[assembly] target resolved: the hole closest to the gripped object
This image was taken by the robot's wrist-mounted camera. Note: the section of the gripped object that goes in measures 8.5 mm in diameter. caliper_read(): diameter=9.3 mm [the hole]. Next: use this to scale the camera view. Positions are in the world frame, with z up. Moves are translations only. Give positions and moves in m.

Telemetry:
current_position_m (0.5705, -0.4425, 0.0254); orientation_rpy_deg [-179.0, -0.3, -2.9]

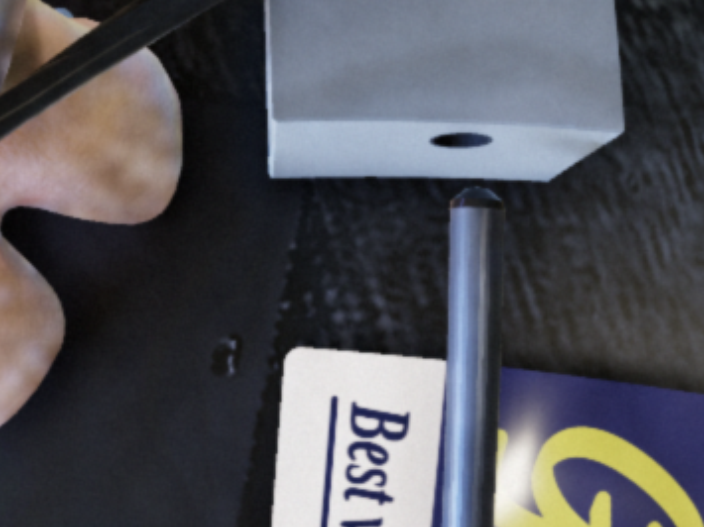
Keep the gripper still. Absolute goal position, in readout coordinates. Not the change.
(0.5705, -0.4425, 0.0254)
